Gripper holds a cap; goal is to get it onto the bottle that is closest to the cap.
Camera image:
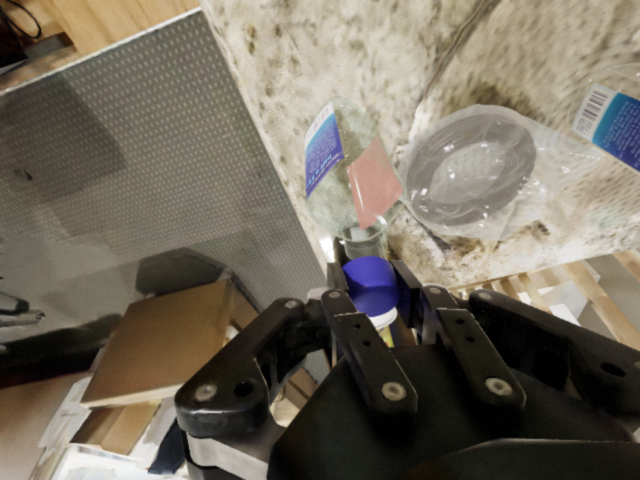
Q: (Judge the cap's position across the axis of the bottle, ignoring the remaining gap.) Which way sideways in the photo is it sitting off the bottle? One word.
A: left
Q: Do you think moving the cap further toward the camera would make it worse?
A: No
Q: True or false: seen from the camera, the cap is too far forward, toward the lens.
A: False
